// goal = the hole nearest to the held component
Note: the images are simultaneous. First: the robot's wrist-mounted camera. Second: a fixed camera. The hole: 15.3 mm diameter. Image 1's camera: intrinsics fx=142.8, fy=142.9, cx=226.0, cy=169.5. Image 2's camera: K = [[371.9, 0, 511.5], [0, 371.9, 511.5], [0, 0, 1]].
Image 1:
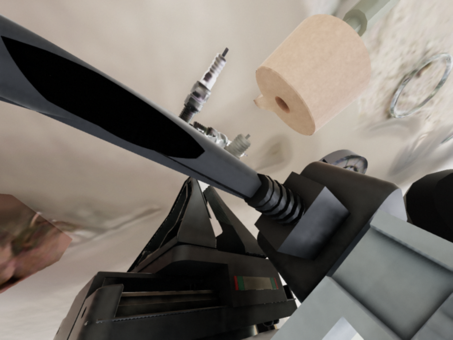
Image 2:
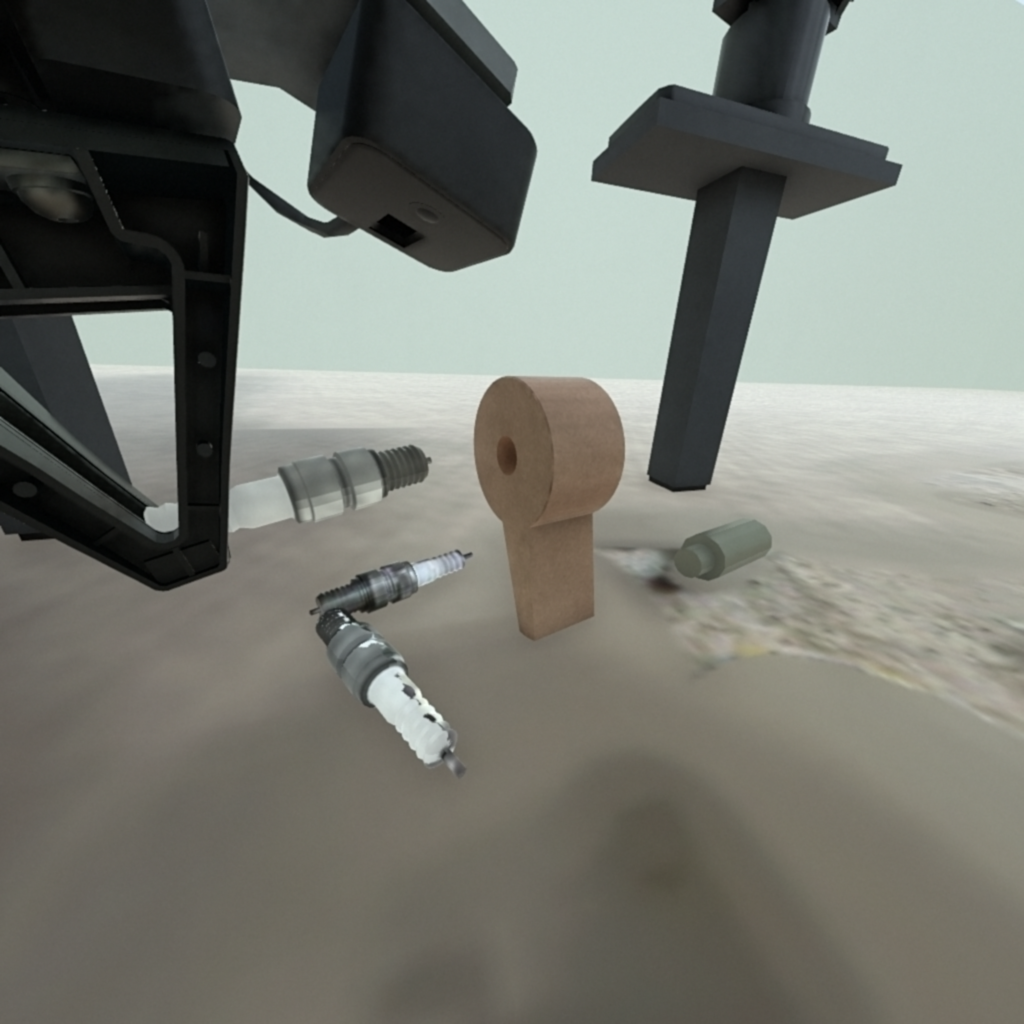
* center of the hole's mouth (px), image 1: (282, 105)
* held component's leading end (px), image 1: (249, 134)
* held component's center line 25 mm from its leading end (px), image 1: (228, 157)
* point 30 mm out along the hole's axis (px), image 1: (249, 134)
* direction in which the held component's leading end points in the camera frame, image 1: [0.65, -0.65, -0.40]
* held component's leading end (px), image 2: (431, 459)
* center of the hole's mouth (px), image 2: (506, 455)
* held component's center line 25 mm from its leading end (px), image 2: (360, 477)
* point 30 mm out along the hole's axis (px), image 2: (432, 463)
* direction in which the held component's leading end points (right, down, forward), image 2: [0.77, -0.31, 0.57]
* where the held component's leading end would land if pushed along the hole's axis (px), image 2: (505, 452)
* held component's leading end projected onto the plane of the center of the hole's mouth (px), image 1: (282, 104)
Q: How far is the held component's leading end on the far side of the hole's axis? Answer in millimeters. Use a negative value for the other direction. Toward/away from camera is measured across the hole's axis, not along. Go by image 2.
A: +0.6
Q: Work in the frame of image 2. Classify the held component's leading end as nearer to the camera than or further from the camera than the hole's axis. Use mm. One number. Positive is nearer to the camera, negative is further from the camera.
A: -0.6
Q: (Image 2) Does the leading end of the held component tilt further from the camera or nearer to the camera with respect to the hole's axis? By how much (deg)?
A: 6 degrees further
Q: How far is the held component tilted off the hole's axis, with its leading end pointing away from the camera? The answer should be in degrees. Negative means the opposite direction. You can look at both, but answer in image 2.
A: +6
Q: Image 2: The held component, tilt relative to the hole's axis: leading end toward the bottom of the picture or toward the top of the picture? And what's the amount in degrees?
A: 8 degrees up
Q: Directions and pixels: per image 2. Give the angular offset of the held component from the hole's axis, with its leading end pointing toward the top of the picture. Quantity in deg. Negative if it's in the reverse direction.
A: +8
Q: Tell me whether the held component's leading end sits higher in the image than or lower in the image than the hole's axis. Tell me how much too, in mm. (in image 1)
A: 0.2 mm higher
